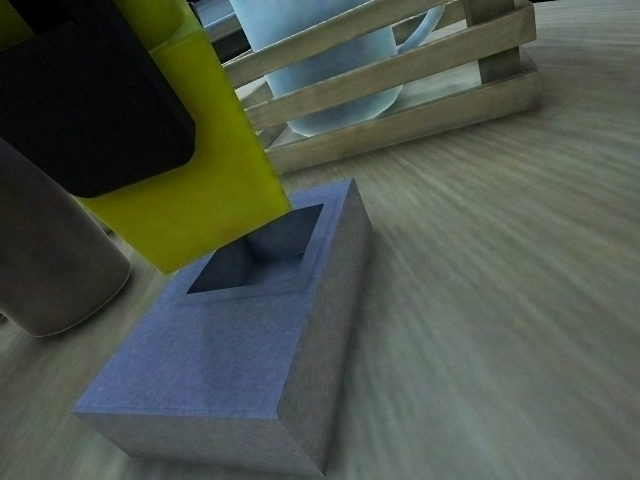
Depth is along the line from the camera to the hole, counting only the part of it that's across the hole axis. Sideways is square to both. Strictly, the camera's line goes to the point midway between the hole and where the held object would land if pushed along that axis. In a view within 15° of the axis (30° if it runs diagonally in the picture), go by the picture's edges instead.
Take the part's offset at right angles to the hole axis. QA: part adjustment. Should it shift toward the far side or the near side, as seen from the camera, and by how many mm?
Far side, 3.9 mm
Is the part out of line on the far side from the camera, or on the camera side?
On the camera side, 3.9 mm.
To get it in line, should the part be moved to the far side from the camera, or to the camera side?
To the far side from the camera, 3.9 mm.
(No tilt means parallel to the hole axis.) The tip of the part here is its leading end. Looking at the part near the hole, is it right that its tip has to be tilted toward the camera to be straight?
Yes
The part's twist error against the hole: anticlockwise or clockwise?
The twist error is anticlockwise.
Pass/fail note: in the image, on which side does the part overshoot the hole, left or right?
Left
